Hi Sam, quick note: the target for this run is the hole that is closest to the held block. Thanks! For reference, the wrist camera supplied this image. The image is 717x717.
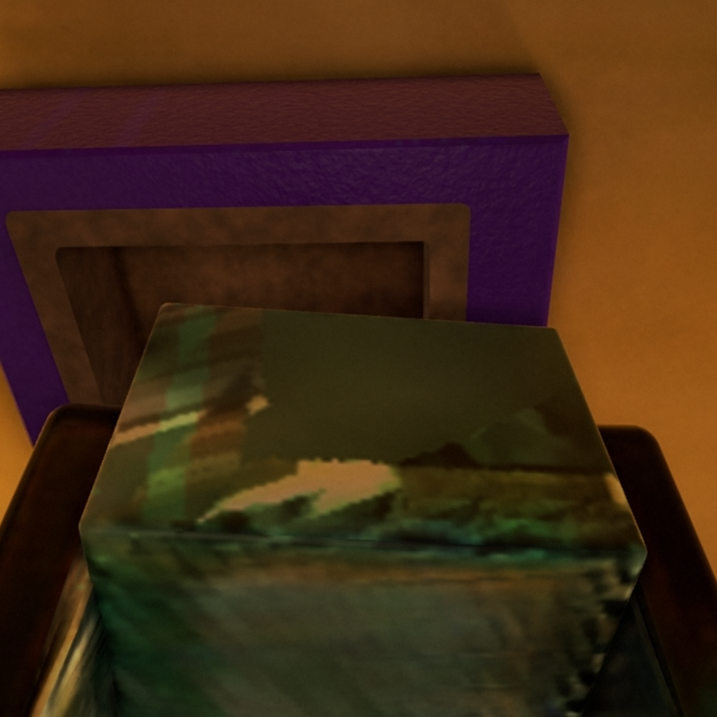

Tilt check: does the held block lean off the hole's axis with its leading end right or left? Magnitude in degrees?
left, 1 degree
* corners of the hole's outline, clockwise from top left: (52, 247), (430, 238), (427, 512), (135, 516)
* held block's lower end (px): (350, 462)
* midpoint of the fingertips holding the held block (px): (356, 472)
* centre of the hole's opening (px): (262, 396)

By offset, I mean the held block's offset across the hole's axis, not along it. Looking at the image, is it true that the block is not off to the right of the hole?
No

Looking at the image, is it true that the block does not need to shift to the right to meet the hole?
Yes
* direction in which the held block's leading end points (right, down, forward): [-0.01, -0.57, 0.82]
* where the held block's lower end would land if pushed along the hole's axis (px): (354, 358)

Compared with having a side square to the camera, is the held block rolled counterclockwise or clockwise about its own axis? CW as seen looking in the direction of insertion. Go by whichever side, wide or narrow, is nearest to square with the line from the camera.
clockwise

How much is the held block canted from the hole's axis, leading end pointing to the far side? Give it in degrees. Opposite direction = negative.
1

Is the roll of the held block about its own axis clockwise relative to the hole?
yes

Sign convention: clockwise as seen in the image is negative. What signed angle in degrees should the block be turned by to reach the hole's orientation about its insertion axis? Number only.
6
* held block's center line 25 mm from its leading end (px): (347, 675)

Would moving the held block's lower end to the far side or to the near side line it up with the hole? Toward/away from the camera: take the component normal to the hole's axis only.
far side

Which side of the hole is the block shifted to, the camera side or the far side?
The camera side, 8 mm.
